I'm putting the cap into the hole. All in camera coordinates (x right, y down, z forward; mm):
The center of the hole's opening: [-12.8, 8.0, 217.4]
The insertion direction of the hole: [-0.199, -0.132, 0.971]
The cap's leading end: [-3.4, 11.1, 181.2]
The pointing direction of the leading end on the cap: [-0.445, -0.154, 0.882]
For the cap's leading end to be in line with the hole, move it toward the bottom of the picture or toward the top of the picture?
Down
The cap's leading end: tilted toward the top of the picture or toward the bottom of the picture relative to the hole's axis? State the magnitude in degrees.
1.9 degrees up
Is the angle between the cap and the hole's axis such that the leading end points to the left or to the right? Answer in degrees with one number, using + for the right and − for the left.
-15.0
